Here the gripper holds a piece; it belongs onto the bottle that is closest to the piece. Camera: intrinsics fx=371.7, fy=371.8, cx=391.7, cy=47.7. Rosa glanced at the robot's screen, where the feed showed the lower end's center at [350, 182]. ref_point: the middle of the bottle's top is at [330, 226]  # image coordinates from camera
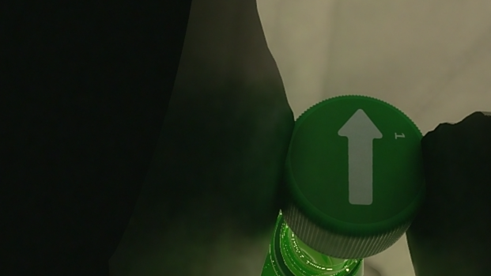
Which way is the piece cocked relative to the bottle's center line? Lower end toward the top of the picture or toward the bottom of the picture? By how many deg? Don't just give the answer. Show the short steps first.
Lower end at [350, 182]
10 mm back along its center line: [358, 159]
If it were straight, that would be at [364, 163]
The difference has a component of 2.3 px toward the top of the picture
At about 4.83 px/mm, that's 2.3 / 4.83 = 0.5 mm
Its top leans asin(0.5 / 10) = 3° that way, so its lower end points toward the bottom of the picture
Final answer: 3 degrees down
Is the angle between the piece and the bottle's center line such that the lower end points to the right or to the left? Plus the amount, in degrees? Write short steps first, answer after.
Lower end at [350, 182]
10 mm back along its center line: [358, 159]
If it were straight, that would be at [364, 163]
The difference has a component of 6.3 px to the left
At about 4.97 px/mm, that's 6.3 / 4.97 = 1.3 mm
Its top leans asin(1.3 / 10) = 7° that way, so its lower end points to the right
Final answer: 7 degrees right
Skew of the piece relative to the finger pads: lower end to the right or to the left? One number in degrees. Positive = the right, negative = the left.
-1
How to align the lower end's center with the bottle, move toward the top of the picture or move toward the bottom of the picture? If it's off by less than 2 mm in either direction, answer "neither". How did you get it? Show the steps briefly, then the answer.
Lower end at [350, 182], bottle at [330, 226]
Gap along the axis ≈ 46.1 mm
Pushed straight on, it lands at [308, 242]
Its miss has a component of 18.2 px toward the bottom of the picture
Scale that way ≈ 3.53 px/mm
Offset = 18.2 / 3.53 = 5.2 mm
Final answer: up
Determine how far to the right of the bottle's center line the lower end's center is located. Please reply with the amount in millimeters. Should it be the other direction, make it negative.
-6.1
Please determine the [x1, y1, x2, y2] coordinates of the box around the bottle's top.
[290, 186, 368, 271]
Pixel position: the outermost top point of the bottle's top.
[334, 186]
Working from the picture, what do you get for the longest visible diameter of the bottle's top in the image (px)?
85
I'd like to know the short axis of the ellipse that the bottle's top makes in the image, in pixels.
78
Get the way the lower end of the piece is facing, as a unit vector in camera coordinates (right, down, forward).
[-0.23, 0.69, 0.68]
